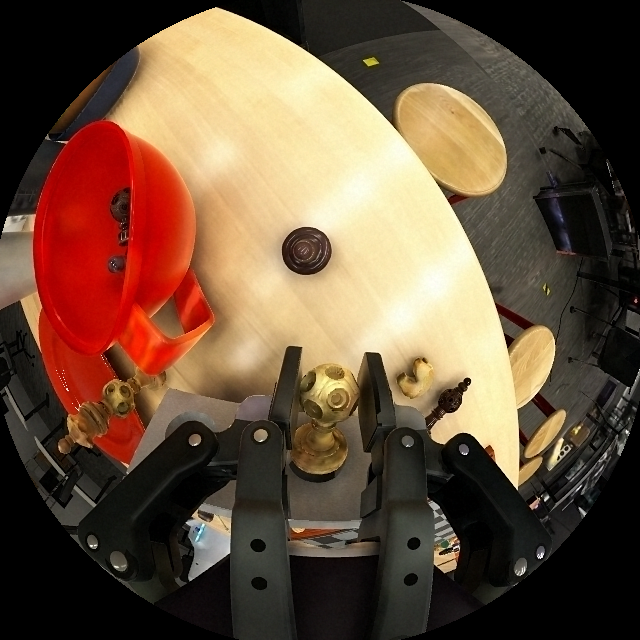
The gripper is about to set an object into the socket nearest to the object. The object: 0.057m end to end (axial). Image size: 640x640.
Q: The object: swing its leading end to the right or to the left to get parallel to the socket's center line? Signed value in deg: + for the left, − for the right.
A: 3

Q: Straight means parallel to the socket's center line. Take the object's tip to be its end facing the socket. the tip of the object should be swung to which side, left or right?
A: left

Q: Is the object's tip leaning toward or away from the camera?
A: It's leaning toward the camera.
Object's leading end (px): (317, 451)
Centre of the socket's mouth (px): (316, 455)
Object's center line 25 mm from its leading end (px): (323, 424)
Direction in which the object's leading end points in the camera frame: [-0.12, 0.91, 0.41]
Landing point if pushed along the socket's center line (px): (316, 454)
